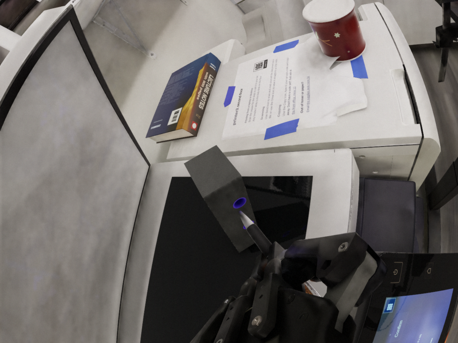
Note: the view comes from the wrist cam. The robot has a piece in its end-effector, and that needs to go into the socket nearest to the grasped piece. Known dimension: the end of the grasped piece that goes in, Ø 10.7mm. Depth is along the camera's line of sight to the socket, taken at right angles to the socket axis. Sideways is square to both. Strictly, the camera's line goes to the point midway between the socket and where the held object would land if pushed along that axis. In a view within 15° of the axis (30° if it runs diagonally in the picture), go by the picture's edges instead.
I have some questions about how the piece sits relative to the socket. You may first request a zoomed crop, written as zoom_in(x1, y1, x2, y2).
zoom_in(190, 170, 290, 270)
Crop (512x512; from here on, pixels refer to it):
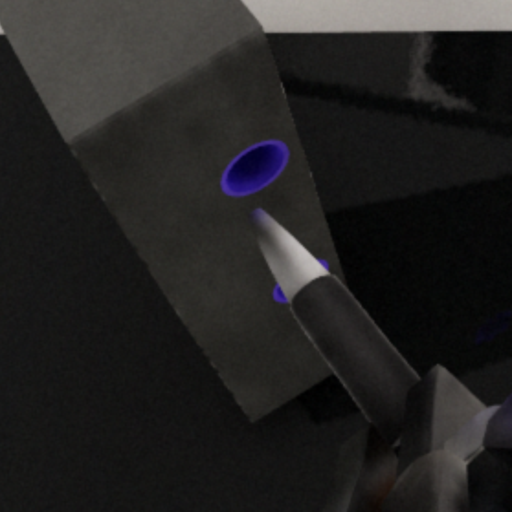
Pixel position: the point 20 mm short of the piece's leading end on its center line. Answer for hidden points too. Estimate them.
(315, 295)
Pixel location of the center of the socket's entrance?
(255, 168)
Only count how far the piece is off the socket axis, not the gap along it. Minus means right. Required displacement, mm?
-5 mm
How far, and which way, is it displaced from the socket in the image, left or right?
5 mm left
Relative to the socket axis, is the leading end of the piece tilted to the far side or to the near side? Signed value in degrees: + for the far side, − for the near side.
-6
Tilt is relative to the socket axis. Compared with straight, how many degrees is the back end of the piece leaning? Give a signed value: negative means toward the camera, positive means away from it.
+6°
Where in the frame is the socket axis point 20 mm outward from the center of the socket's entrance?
(310, 245)
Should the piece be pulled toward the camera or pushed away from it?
pulled
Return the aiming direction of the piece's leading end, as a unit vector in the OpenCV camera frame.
[-0.51, -0.63, 0.58]
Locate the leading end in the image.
(254, 214)
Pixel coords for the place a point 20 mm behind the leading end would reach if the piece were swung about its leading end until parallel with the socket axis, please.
(310, 293)
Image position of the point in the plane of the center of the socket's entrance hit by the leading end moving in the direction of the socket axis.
(237, 189)
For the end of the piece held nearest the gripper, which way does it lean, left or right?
right
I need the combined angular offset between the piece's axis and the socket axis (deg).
6
